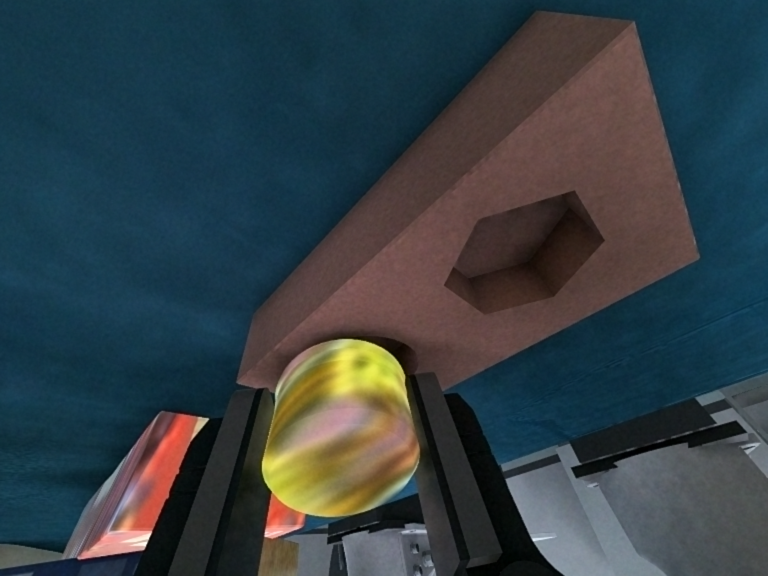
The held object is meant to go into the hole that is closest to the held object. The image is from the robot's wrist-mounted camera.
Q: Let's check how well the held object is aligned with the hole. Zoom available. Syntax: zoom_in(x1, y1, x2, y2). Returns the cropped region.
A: zoom_in(220, 260, 480, 520)
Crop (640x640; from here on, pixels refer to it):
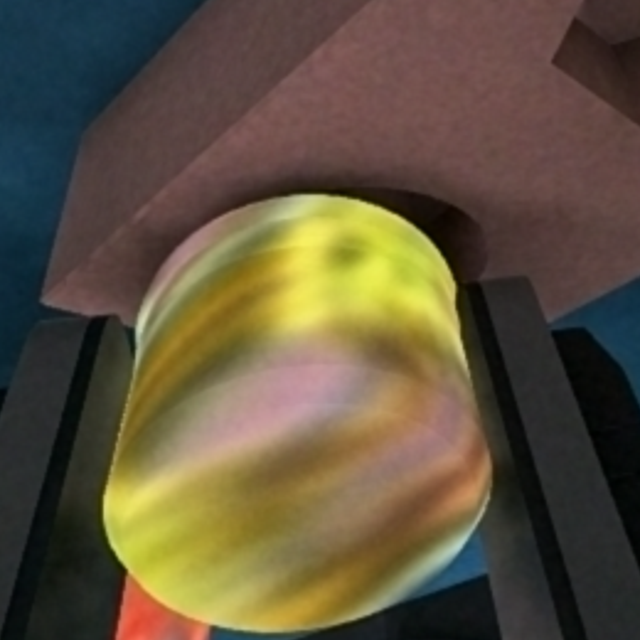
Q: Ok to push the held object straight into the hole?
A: No. Swing the held object's rear end 20 degrees away from the camera, pivoting on its leading end. Move the held object 5.4 mm right and 5.9 mm away from the camera. Then push it straight in.
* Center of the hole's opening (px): [345, 273]
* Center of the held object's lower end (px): [301, 321]
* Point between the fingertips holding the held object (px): [298, 402]
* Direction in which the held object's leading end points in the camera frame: [-0.13, -0.41, 0.90]
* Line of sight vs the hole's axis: 61 degrees
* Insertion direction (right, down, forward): [-0.11, -0.71, 0.70]
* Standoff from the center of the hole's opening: 8.9 mm
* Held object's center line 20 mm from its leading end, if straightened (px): [303, 525]
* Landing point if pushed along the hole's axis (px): [300, 251]
